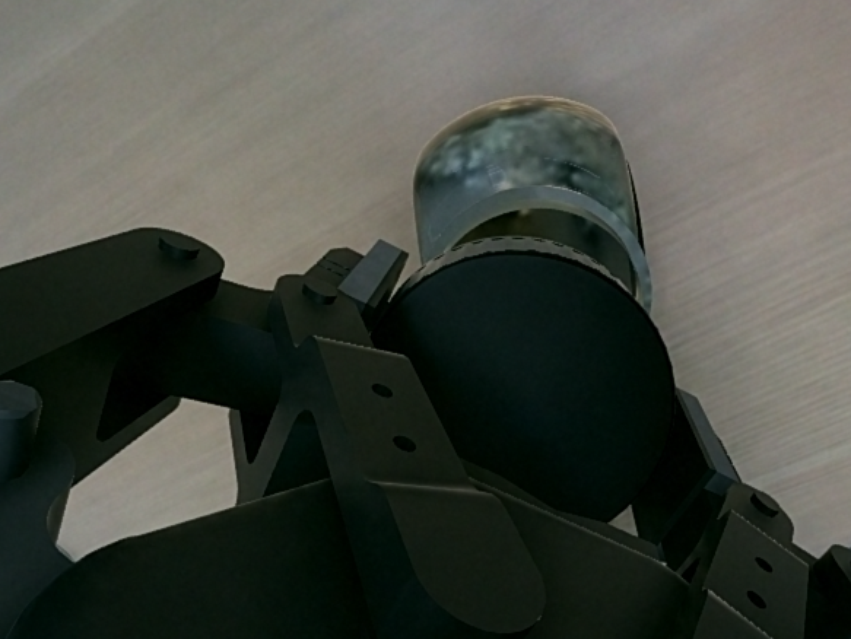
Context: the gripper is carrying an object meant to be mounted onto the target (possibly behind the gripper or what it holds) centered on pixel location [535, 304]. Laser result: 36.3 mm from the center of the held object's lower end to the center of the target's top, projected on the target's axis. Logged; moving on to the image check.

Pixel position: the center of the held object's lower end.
(511,381)
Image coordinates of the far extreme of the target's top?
(539,405)
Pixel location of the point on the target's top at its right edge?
(652,299)
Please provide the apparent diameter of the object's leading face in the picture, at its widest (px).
287
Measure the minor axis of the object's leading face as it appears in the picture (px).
271
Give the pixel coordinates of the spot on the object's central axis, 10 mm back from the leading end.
(513,397)
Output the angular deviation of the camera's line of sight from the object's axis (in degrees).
19
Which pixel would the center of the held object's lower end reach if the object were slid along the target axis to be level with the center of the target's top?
(511,319)
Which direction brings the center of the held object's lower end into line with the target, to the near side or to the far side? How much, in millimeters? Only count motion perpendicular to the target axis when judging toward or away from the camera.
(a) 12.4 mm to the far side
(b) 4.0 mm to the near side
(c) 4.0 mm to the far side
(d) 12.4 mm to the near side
b
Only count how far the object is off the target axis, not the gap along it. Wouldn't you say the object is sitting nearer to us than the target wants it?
No
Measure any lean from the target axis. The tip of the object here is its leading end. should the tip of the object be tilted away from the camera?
no
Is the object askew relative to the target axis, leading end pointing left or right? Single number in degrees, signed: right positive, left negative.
-3
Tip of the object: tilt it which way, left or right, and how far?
3° to the right
